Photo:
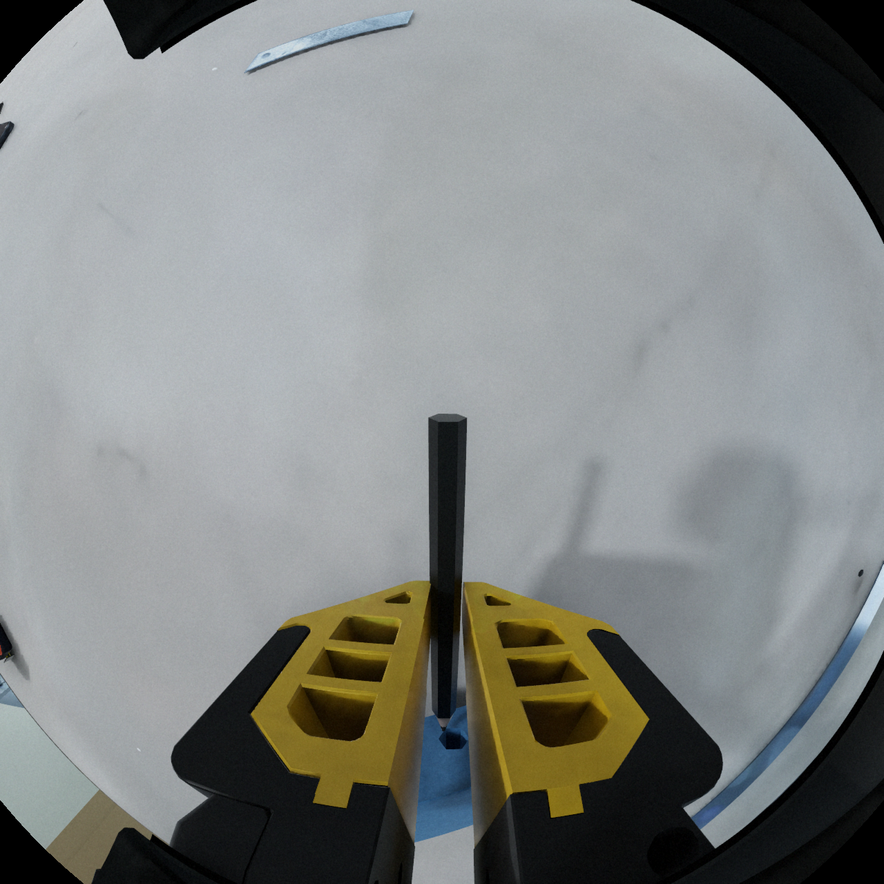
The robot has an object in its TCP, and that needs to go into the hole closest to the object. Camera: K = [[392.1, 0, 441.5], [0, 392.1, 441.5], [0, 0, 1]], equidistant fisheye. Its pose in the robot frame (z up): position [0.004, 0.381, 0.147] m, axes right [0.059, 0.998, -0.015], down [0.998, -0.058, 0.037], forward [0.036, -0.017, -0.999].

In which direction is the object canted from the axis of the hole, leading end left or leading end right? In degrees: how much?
Left, 1°
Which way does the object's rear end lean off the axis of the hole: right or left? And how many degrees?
Right, 1°
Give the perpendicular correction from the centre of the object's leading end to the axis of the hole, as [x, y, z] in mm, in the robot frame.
[0.8, 3.4, 2.2]
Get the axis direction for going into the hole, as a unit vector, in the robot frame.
[0.96, -0.06, -0.26]
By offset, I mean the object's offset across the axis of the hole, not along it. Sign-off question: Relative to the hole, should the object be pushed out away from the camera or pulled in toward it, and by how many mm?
In toward the camera, 2.2 mm
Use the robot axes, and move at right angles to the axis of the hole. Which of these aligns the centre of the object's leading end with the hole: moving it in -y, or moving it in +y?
+y
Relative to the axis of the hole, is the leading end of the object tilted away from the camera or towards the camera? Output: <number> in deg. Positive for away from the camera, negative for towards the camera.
0
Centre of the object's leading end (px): (443, 730)
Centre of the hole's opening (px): (453, 738)
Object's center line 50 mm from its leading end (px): (445, 631)
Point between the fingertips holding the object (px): (445, 596)
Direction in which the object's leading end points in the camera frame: [-0.01, 0.95, 0.30]
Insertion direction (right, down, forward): [0.00, 0.96, 0.29]
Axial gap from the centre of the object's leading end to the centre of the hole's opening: 2.3 mm
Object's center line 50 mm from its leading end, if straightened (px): (443, 631)
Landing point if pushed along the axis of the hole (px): (443, 733)
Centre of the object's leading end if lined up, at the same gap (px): (453, 735)
